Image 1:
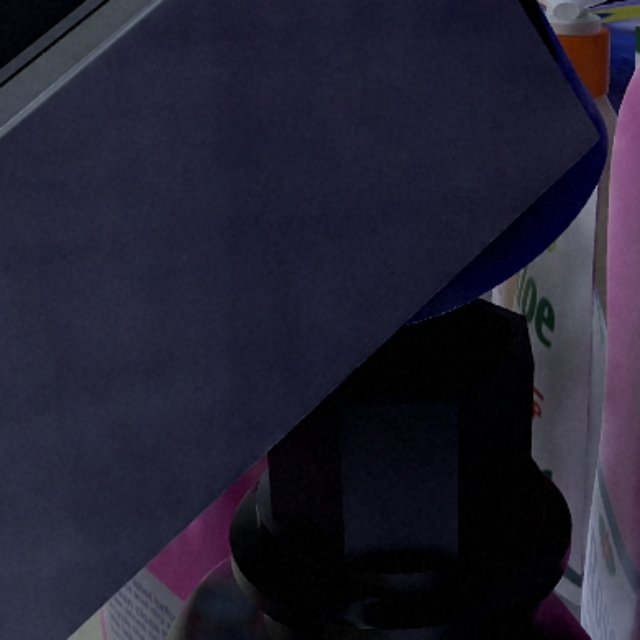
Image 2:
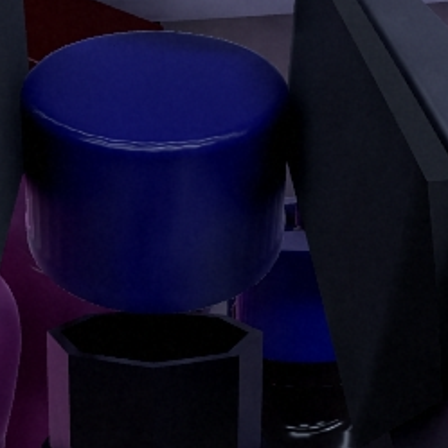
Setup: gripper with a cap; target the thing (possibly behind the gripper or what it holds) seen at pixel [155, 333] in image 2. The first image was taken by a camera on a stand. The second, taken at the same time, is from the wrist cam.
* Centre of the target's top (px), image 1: (401, 340)
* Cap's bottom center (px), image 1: (445, 202)
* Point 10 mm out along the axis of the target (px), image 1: (399, 226)
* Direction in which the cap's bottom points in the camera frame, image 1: [0.40, 0.67, 0.63]
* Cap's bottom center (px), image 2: (155, 227)
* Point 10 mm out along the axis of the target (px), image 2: (155, 246)
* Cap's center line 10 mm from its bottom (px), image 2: (155, 154)
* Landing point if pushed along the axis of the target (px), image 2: (155, 324)
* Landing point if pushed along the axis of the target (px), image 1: (445, 331)
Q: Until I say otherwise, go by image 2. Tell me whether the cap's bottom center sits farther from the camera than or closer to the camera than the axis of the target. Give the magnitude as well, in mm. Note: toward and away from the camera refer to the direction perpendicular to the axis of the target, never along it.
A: 3.9 mm farther
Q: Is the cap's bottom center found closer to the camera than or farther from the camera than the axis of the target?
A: Farther
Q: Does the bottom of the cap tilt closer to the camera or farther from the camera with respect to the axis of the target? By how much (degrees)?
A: 31 degrees farther
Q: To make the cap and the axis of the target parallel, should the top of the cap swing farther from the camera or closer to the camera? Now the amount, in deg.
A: 31 degrees farther
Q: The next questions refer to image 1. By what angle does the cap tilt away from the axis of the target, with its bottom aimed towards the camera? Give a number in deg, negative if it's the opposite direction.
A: -13
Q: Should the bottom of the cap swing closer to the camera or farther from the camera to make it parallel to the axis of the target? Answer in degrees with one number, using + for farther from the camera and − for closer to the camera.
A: -13
